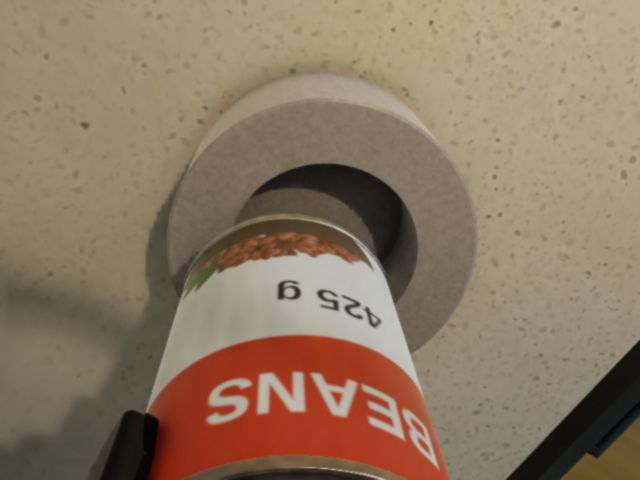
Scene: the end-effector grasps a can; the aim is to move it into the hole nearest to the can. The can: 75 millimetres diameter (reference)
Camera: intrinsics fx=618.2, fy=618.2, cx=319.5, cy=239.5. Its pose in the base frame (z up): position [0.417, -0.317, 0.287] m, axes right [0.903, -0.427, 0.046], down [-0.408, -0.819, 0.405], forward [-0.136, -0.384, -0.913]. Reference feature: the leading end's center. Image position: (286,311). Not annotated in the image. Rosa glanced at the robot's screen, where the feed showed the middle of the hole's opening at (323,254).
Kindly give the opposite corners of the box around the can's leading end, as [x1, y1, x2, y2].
[180, 213, 392, 396]
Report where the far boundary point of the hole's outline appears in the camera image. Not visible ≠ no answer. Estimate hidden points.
(327,335)
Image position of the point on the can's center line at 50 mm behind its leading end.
(287,403)
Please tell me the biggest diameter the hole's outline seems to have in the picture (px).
189 px
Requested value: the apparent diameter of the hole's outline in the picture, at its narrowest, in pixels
170 px
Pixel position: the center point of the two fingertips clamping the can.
(289,474)
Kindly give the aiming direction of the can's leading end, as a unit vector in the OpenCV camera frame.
[-0.05, -0.41, 0.91]
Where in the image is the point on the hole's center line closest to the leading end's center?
(328,295)
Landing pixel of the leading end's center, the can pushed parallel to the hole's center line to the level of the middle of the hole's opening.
(287,269)
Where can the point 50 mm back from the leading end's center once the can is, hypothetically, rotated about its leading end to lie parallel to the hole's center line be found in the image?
(286,402)
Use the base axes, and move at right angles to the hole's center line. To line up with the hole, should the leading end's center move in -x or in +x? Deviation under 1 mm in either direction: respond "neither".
+x
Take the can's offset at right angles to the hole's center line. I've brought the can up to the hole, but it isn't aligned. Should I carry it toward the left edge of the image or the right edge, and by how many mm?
The right edge, 15 mm
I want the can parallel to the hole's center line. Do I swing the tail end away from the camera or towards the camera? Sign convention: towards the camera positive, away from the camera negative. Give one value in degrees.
1
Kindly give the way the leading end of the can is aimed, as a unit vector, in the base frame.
[0.00, 0.01, -1.00]
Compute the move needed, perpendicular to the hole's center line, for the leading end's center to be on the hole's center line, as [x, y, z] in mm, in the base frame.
[16.0, -0.7, 0.0]
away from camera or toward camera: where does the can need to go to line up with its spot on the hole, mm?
toward camera, 6 mm
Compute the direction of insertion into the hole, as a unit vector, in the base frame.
[0.00, 0.00, -1.00]
